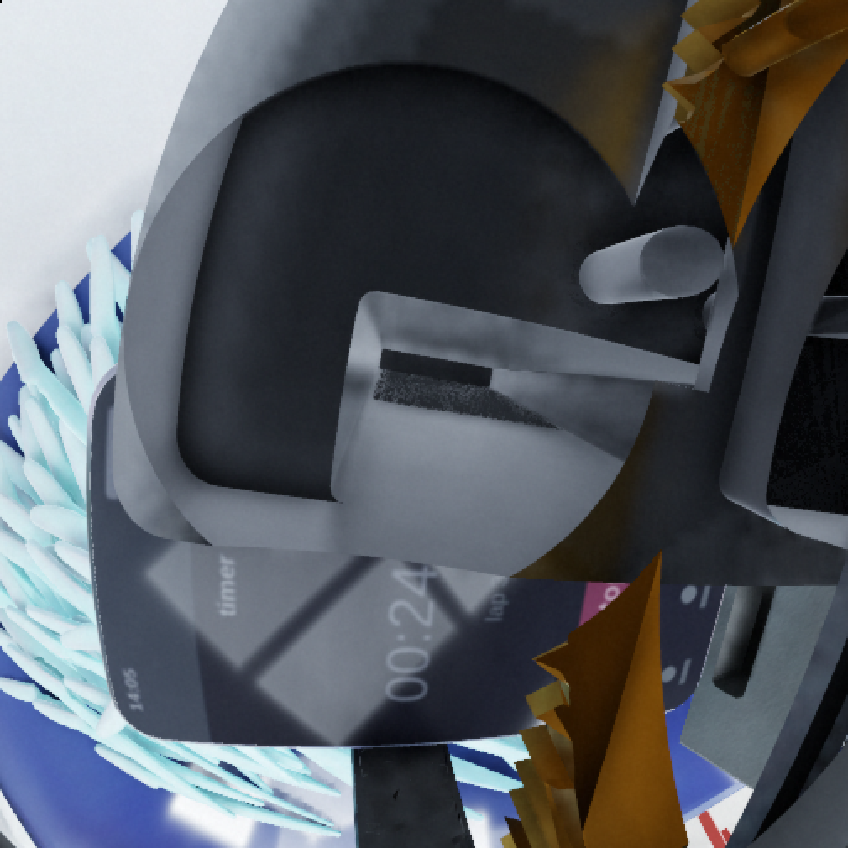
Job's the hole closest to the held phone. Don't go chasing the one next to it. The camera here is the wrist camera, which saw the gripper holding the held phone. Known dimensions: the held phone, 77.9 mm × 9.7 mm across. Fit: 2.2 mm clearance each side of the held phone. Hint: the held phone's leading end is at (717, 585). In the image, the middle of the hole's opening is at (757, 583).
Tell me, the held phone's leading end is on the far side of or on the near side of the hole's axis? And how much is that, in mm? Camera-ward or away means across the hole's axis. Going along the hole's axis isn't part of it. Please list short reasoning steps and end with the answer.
Leading end at (717, 585), hole at (757, 583)
Gap along the axis ≈ 27.1 mm
Pushed straight in, it lands at (765, 577)
Its miss has a component of 9.2 px to the near side
Scale that way ≈ 2.61 px/mm
Offset = 9.2 / 2.61 = 3.5 mm
So: Near side, 3.5 mm

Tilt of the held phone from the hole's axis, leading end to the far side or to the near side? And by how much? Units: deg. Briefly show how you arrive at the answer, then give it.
If it were straight, the held phone would be seen about 36° from end-on
It's seen about 46° from end-on
Its back end leans 46 - 36 = 10° to the far side, so its leading end points to the near side
So: Near side, 10 deg
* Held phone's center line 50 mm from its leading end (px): (558, 589)
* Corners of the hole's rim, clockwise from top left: (769, 456), (806, 465), (741, 701), (710, 684)
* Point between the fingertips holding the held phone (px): (406, 570)
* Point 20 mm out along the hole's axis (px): (722, 589)
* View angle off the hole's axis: 32 deg
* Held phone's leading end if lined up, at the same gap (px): (708, 592)
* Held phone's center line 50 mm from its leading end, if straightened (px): (581, 604)
